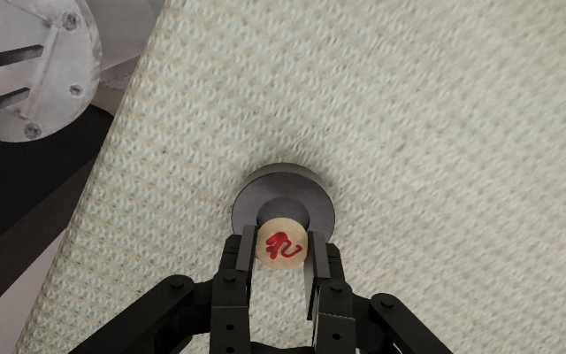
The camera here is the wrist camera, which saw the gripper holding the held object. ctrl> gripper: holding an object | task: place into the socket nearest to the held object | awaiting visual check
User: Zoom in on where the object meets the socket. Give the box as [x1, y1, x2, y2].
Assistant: [210, 140, 350, 280]
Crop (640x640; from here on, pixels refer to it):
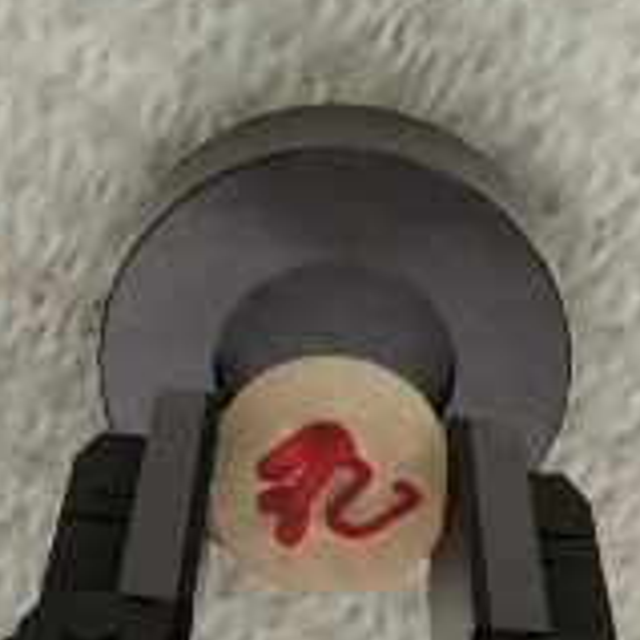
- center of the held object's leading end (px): [330, 446]
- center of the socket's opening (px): [334, 371]
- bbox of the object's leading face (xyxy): [215, 349, 444, 538]
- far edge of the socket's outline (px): [331, 477]
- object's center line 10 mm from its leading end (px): [328, 505]
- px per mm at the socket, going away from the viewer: 7.5
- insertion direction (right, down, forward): [0.01, -0.37, 0.93]
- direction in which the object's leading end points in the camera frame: [0.01, -0.47, 0.88]
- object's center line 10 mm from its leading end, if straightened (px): [328, 496]
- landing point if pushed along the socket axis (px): [333, 317]
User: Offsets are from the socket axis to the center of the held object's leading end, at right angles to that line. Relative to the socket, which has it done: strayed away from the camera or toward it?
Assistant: toward
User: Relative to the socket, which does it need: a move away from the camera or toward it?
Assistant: away
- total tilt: 6 deg
